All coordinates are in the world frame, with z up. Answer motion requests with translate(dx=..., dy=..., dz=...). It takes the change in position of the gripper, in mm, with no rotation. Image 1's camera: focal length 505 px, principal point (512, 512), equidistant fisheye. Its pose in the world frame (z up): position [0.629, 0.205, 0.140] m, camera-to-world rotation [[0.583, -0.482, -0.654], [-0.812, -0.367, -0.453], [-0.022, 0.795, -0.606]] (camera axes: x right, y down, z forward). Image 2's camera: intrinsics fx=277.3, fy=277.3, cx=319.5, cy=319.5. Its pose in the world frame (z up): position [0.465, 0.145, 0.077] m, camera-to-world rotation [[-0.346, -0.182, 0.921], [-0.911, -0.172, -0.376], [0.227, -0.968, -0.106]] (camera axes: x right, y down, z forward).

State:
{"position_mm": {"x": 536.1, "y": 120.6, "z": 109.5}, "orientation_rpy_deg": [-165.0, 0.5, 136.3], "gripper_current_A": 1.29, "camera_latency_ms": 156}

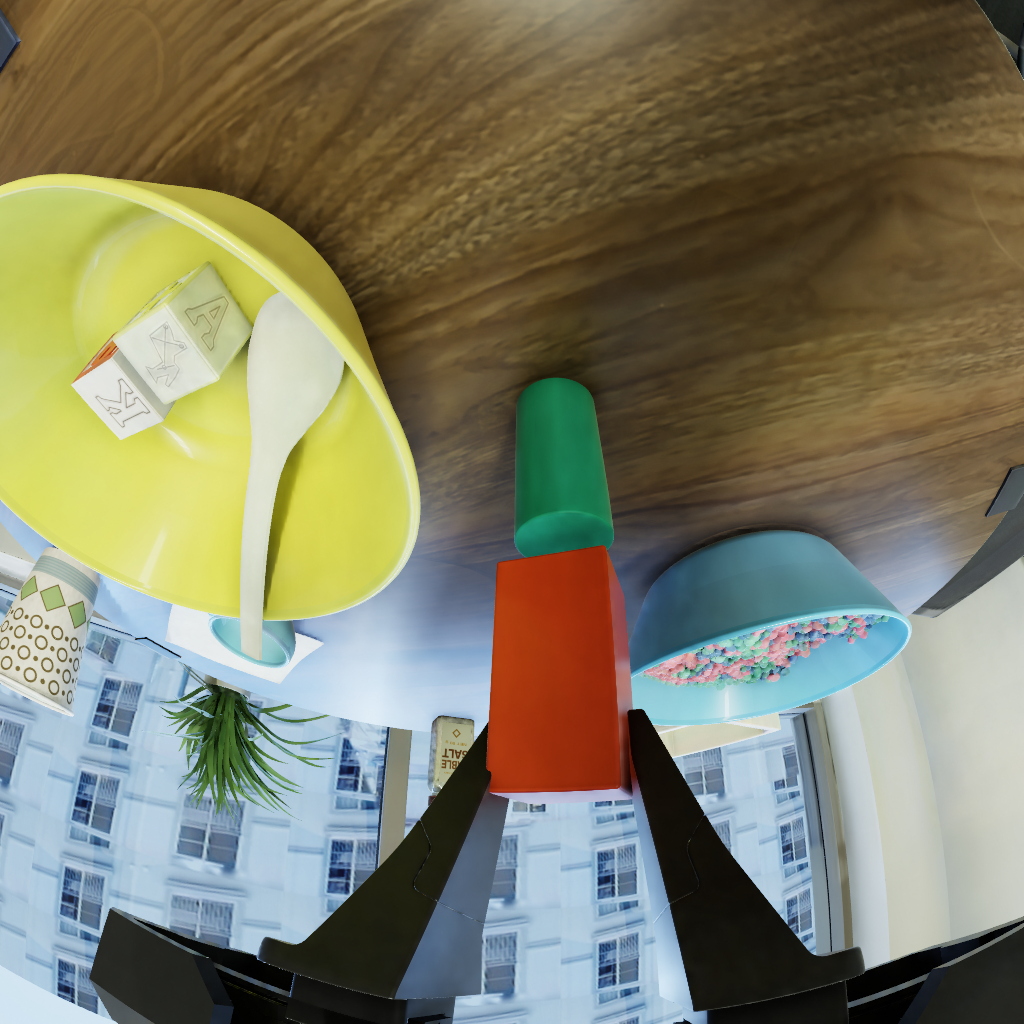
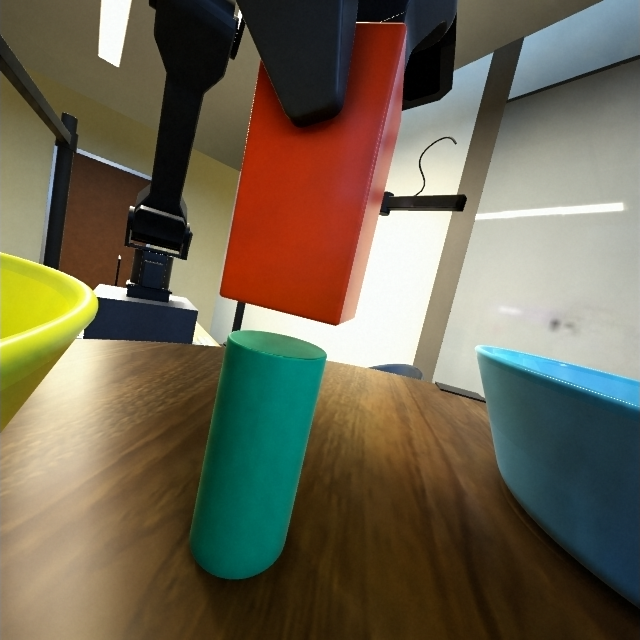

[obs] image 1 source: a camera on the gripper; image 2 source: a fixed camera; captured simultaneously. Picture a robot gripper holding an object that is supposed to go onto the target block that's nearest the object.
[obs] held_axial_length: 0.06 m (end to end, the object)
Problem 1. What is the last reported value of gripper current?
1.29 A
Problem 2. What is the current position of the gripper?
{"x": 536.1, "y": 120.6, "z": 109.5}
